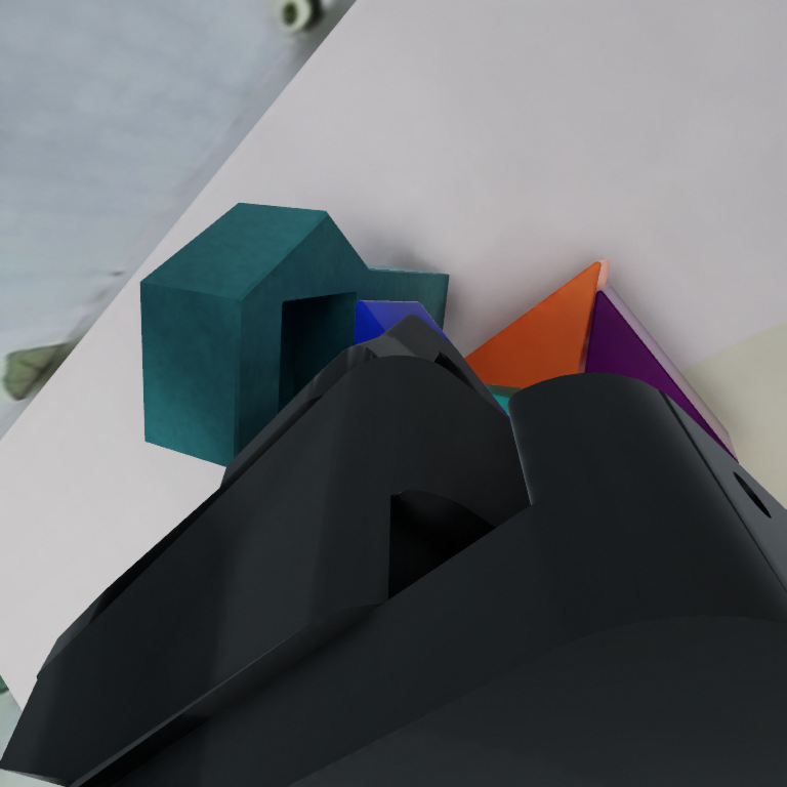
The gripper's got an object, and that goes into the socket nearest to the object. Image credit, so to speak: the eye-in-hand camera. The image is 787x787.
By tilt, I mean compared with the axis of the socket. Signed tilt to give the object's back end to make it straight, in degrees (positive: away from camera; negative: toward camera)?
+5°

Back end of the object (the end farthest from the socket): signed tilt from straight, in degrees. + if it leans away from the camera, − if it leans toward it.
-5°

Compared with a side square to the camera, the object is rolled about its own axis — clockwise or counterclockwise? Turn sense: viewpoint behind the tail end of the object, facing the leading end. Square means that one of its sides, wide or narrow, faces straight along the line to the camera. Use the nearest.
Counterclockwise

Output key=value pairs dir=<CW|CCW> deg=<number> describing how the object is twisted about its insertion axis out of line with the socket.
dir=CW deg=5

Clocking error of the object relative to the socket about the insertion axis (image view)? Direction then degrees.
CW 5 deg

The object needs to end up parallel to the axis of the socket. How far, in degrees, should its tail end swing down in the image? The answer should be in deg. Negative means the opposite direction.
4

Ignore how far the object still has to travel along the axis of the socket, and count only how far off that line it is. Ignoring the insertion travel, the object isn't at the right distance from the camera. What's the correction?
Bring it closer to the camera.

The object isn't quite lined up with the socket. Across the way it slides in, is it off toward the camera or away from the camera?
away

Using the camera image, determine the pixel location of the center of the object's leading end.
[384, 361]

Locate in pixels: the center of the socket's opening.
[319, 361]

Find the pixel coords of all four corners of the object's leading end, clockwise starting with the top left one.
[354, 300], [415, 301], [408, 410], [349, 431]

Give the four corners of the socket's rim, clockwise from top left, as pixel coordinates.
[282, 301], [357, 291], [348, 407], [276, 443]

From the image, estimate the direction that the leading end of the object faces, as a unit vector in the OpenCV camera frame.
[-0.88, -0.13, 0.45]

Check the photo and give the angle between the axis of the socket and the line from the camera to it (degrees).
60°

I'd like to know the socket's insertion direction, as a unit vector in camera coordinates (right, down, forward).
[-0.90, -0.20, 0.38]

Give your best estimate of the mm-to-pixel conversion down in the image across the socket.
4.6

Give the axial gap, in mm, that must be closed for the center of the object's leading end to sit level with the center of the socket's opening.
10.4 mm

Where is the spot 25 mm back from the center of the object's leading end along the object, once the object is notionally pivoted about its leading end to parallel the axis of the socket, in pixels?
[490, 383]

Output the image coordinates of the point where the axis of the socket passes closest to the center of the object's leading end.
[361, 370]

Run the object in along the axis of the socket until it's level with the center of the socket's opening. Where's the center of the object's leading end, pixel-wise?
[345, 353]
